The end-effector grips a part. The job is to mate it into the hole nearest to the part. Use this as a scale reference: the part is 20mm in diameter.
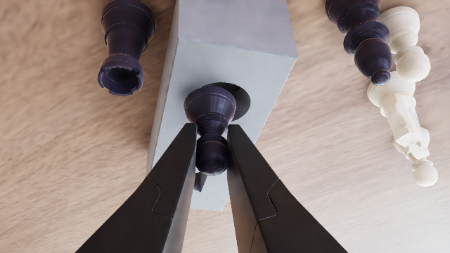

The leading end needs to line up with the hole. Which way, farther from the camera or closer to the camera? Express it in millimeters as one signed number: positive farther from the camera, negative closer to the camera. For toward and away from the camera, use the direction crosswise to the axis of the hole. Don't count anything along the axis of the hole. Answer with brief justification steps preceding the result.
Leading end at (210, 105), hole at (220, 104)
Gap along the axis ≈ 3.7 mm
Pushed straight in, it lands at (209, 98)
Its miss has a component of 5.9 px closer to the camera
Scale that way ≈ 1.73 px/mm
Offset = 5.9 / 1.73 = 3.4 mm
Answer: 3.4
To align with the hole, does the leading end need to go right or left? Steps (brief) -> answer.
Leading end at (210, 105), hole at (220, 104)
Gap along the axis ≈ 3.7 mm
Pushed straight in, it lands at (209, 98)
Its miss has a component of 10.0 px left
Scale that way ≈ 2.57 px/mm
Offset = 10.0 / 2.57 = 3.9 mm
Answer: right
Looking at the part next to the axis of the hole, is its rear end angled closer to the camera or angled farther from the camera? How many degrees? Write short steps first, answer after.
If it were straight, the part would be seen about 48° from end-on
It's seen about 44° from end-on
Its rear end leans 48 - 44 = 4° closer to the camera, so its leading end points farther from the camera
Answer: 4° closer
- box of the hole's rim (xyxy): [189, 82, 250, 123]
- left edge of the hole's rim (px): (189, 105)
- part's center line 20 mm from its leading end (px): (211, 145)
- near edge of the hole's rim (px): (219, 82)
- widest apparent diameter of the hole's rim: 61 px
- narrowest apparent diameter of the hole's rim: 41 px
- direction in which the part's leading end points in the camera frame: [-0.05, -0.73, 0.68]
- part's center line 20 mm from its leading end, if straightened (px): (211, 147)
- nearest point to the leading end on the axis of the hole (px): (220, 111)
